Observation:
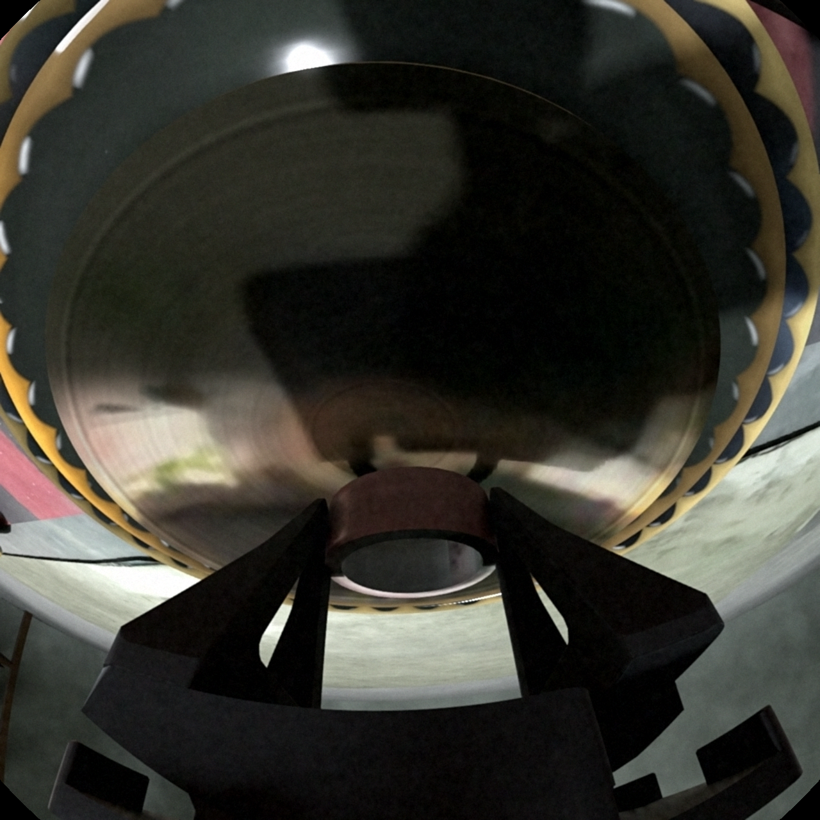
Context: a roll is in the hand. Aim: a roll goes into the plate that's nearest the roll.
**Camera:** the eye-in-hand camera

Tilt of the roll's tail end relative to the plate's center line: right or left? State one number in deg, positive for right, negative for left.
+1
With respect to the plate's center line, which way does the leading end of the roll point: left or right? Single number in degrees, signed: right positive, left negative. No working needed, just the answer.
-1
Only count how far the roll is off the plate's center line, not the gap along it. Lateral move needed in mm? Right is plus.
-9 mm
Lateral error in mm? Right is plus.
9 mm
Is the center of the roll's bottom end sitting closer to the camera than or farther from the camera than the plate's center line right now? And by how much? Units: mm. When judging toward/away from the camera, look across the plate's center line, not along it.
Farther, 8 mm
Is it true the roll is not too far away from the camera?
No
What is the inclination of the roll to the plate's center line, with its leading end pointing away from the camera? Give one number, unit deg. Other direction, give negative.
+1
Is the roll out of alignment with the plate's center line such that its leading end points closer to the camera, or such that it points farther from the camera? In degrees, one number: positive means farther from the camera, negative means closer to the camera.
+1
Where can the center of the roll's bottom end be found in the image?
[409, 515]
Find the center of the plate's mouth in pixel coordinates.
[380, 501]
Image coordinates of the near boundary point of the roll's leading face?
[411, 466]
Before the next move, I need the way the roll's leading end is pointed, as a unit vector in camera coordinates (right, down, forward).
[-0.04, -0.68, 0.73]
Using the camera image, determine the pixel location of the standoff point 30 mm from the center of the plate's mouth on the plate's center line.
[379, 593]
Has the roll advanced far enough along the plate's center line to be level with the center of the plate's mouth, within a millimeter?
Yes
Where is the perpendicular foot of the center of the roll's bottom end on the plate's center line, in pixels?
[380, 502]
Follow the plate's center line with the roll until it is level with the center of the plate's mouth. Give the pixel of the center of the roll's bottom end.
[409, 514]
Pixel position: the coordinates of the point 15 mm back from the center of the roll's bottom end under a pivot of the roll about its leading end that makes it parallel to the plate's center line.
[411, 557]
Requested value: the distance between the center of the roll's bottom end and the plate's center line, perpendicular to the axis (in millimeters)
12 mm
